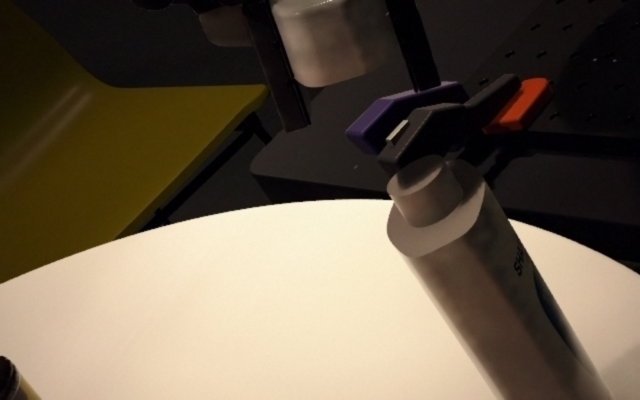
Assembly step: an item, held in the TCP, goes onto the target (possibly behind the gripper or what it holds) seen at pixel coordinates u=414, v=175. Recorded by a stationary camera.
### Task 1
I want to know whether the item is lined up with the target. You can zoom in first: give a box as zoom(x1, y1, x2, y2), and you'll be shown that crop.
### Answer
zoom(200, 0, 550, 350)
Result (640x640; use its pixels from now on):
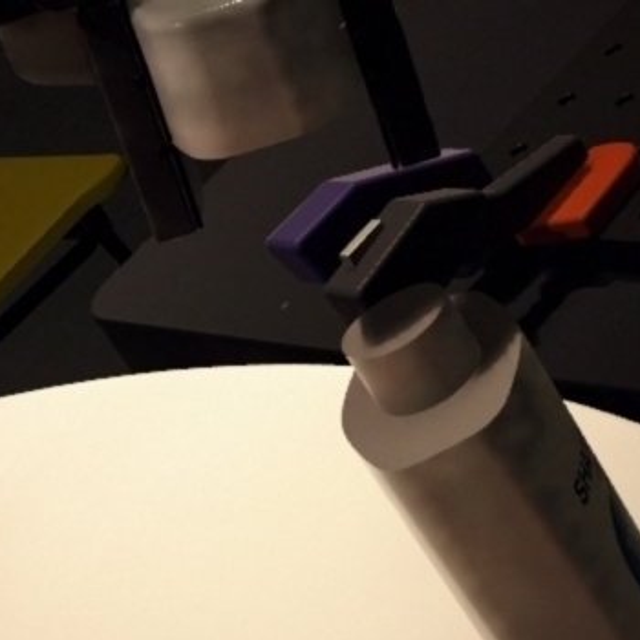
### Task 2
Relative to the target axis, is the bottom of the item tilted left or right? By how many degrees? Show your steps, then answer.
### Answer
Bottom at (265, 93)
10 mm back along its center line: (244, 30)
If it were straight, that would be at (229, 38)
The difference has a component of 16.2 px right
At about 6.94 px/mm, that's 16.2 / 6.94 = 2.3 mm
Its top leans asin(2.3 / 10) = 13° that way, so its bottom points left
So: left, 13°
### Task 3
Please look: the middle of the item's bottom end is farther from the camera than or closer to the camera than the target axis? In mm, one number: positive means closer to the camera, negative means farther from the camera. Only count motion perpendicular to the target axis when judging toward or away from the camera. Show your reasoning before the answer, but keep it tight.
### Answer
Bottom at (265, 93), target at (393, 320)
Gap along the axis ≈ 41.9 mm
Pushed straight on, it lands at (405, 311)
Its miss has a component of 0.5 px farther from the camera
Scale that way ≈ 2.84 px/mm
Offset = 0.5 / 2.84 = 0.2 mm
So: -0.2
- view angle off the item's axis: 71°
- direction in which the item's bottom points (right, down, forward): [0.31, 0.86, 0.40]
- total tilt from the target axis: 14°
